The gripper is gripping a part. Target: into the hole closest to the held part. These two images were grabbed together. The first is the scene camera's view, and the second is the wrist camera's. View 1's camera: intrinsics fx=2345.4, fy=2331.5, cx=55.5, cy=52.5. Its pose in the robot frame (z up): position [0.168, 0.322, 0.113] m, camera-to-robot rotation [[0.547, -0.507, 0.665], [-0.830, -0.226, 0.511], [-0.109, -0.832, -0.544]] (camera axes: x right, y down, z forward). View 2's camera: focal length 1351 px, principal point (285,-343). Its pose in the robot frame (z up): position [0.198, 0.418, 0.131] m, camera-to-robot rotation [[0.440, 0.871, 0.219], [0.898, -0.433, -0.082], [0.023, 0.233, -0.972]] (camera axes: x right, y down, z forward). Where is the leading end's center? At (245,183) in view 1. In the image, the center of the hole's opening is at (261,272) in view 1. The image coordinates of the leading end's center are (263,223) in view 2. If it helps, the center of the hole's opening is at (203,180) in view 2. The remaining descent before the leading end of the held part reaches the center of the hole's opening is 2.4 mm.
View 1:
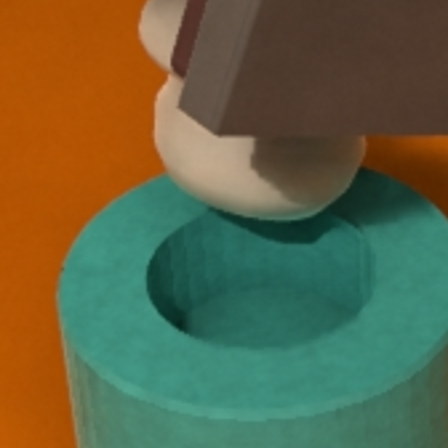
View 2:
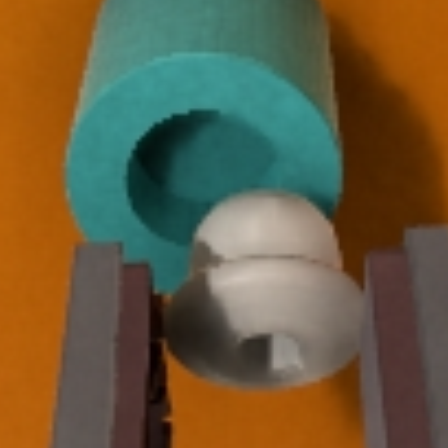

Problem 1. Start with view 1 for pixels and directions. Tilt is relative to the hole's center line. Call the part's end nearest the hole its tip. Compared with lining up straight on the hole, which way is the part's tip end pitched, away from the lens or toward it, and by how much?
Toward the lens, 12.5°
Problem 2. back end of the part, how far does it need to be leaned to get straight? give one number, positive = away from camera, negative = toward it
-12.5°
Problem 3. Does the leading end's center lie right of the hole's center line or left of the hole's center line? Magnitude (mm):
left, 0.5 mm
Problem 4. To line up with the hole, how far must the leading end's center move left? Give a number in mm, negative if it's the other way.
-0.5
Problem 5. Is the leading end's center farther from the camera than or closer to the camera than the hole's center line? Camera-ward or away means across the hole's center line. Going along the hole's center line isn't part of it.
farther
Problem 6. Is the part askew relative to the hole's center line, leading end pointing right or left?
left
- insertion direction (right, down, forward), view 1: [0.11, 0.83, 0.54]
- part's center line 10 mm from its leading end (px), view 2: (267,333)
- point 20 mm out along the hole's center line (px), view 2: (194,342)
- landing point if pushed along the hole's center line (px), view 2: (263,206)
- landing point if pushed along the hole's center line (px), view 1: (248,213)
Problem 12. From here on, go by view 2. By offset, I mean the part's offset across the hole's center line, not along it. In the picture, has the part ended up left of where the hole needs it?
No
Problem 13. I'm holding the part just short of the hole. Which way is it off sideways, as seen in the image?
Right.
